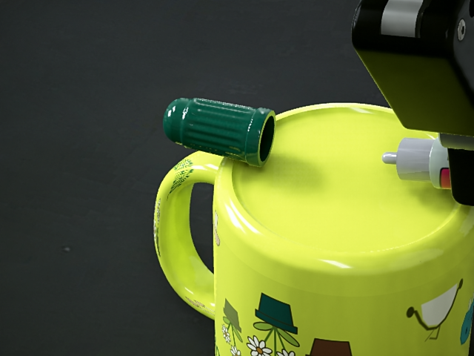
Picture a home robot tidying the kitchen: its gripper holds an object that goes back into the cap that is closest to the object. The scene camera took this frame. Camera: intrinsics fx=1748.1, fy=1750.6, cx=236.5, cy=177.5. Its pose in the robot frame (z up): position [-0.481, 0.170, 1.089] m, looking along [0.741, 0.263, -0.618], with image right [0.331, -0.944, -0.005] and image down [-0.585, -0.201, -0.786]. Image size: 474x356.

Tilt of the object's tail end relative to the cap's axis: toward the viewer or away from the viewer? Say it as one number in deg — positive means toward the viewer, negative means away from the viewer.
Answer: +11.9
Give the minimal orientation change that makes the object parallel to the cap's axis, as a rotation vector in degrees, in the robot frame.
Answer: [13, 0, 4]
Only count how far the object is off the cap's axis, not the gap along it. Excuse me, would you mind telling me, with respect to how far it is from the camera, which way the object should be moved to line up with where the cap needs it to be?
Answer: Nearer the camera
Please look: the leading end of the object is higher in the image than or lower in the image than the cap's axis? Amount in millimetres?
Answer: 1.4 mm higher
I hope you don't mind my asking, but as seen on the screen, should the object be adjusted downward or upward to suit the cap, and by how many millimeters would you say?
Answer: Downward, 1.4 mm
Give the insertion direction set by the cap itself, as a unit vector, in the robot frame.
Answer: [0.00, 1.00, 0.00]
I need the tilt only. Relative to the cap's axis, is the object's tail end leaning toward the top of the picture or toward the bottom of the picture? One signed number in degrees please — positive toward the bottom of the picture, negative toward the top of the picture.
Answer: -7.7
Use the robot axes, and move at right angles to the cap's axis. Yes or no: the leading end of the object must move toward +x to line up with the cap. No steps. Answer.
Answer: no
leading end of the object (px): [382, 157]
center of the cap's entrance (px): [267, 138]
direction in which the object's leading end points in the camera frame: [-0.89, -0.06, 0.45]
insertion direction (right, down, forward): [-0.94, -0.20, 0.26]
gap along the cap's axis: 36.6 mm
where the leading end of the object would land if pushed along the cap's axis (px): [271, 134]
